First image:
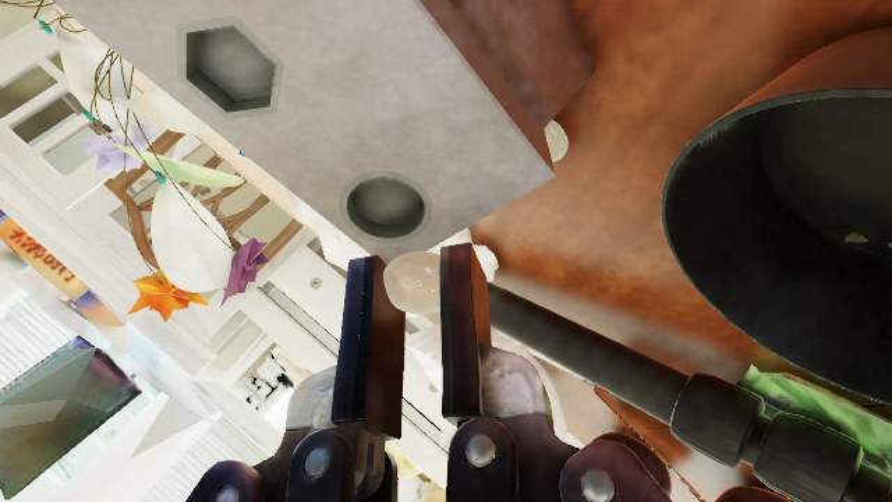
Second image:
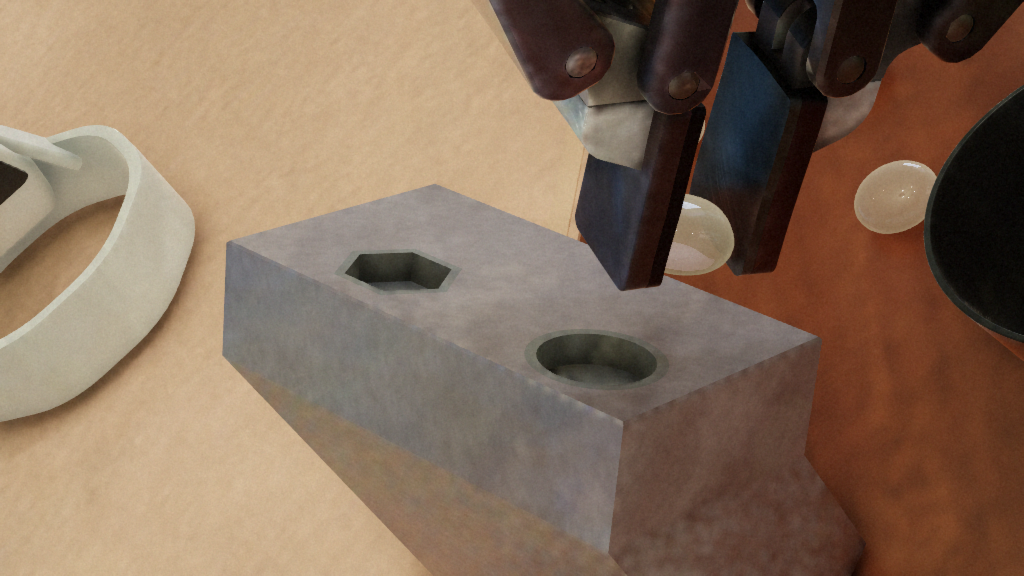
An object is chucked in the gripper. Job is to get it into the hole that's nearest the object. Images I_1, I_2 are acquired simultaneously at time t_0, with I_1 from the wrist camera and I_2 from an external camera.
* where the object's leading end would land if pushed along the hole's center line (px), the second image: [661, 364]
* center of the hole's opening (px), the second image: [596, 358]
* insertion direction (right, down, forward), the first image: [0.02, -0.69, 0.72]
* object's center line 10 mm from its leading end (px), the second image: [683, 204]
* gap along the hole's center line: 21 mm
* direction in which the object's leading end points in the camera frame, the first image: [0.01, -0.79, 0.61]
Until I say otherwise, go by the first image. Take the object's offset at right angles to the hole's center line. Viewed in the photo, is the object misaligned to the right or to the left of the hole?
Right
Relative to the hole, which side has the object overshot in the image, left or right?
Right
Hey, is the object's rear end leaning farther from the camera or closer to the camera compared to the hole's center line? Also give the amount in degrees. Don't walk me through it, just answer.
8° farther
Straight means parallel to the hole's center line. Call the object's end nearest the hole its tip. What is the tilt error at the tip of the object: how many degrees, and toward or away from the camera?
8° toward the camera
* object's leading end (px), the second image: [675, 255]
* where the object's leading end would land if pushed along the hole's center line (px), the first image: [426, 215]
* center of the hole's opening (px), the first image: [385, 209]
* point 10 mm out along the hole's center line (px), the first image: [381, 233]
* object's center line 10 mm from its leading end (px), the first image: [420, 304]
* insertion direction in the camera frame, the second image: [-0.09, 0.92, 0.38]
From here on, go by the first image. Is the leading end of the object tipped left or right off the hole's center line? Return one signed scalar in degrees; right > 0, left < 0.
-1
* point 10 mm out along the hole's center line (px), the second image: [602, 306]
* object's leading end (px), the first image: [422, 269]
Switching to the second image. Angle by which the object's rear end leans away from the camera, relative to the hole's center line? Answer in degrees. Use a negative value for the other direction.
-8
